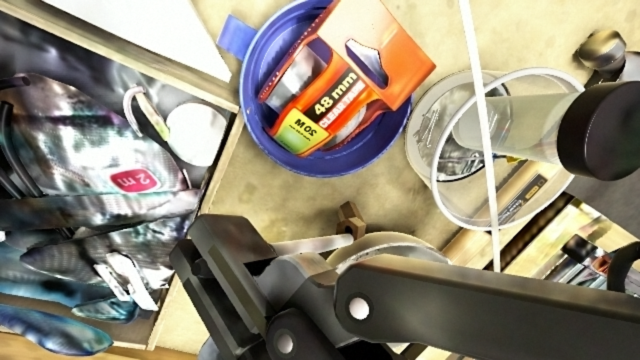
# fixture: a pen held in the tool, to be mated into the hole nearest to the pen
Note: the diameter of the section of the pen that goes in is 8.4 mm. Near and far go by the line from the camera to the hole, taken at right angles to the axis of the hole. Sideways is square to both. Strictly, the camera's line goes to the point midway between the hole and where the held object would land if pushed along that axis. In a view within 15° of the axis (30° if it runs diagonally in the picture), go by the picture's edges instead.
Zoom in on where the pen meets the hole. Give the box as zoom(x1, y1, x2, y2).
zoom(290, 180, 390, 280)
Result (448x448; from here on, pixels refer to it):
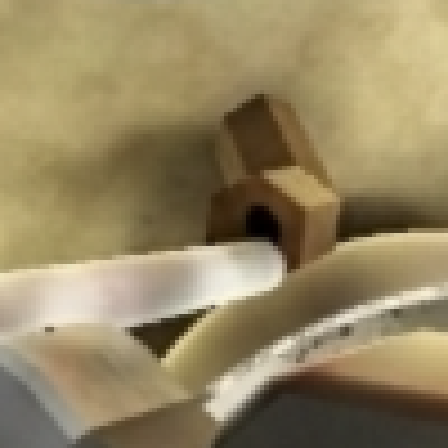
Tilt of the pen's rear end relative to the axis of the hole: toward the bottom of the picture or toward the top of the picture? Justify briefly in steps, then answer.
Leading end at (261, 265)
50 mm back along its center line: (153, 287)
If it were straight, that would be at (157, 312)
The difference has a component of 24.7 px toward the top of the picture
At about 7.87 px/mm, that's 24.7 / 7.87 = 3.1 mm
Its rear end leans asin(3.1 / 50) = 4° that way, so its leading end points toward the bottom of the picture
Answer: Up
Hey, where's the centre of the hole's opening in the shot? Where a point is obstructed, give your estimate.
(254, 231)
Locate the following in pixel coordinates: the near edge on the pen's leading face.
(283, 257)
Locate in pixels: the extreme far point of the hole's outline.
(229, 240)
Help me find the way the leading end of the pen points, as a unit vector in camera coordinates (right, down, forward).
[0.38, 0.14, 0.91]
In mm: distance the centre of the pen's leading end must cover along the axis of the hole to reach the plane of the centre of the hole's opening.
Unclear at this size: probably 0 to 5 mm. A closer look would settle it.
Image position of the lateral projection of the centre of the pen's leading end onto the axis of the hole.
(252, 231)
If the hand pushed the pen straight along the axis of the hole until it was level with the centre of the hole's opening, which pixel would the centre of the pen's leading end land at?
(262, 265)
